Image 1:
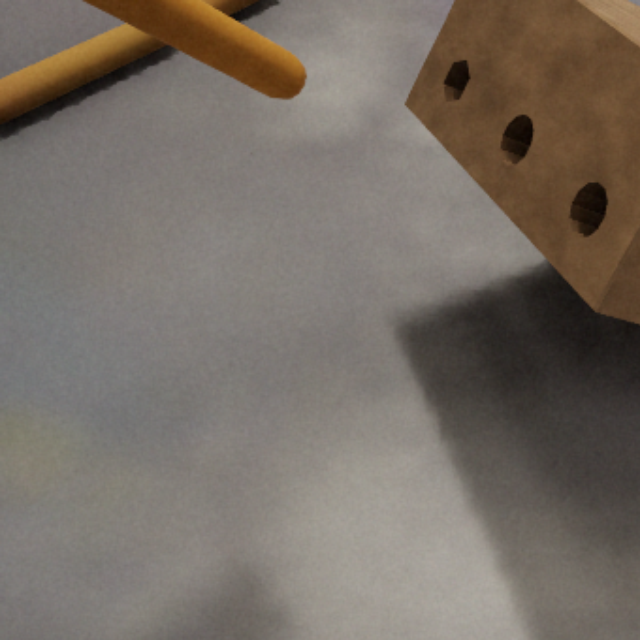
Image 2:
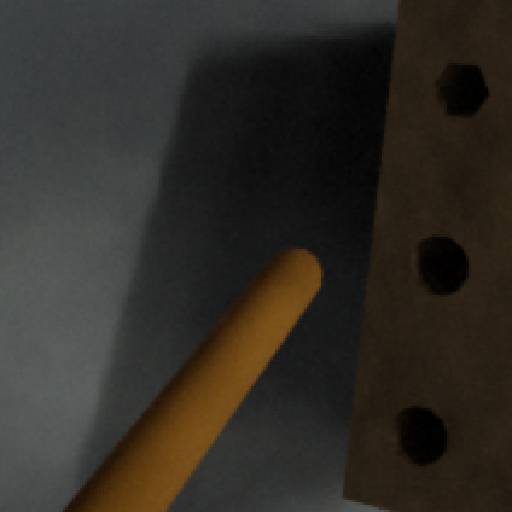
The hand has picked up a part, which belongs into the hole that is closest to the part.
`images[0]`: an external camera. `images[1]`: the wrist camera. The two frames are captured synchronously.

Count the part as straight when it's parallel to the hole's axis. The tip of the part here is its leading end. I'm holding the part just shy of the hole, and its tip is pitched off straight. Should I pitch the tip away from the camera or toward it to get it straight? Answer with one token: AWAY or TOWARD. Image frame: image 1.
TOWARD
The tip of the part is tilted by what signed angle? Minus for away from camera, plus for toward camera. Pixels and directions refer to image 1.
-15°
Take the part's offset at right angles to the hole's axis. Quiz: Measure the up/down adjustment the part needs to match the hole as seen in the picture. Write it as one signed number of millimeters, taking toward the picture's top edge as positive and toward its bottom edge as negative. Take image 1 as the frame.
+3 mm
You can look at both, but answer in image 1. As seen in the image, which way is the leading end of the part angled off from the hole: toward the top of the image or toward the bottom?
bottom
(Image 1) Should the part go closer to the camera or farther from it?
Closer
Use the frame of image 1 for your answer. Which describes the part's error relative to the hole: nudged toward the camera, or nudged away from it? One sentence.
It's nudged away from the camera.
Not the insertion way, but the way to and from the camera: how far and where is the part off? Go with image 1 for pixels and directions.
3 mm too far from the camera
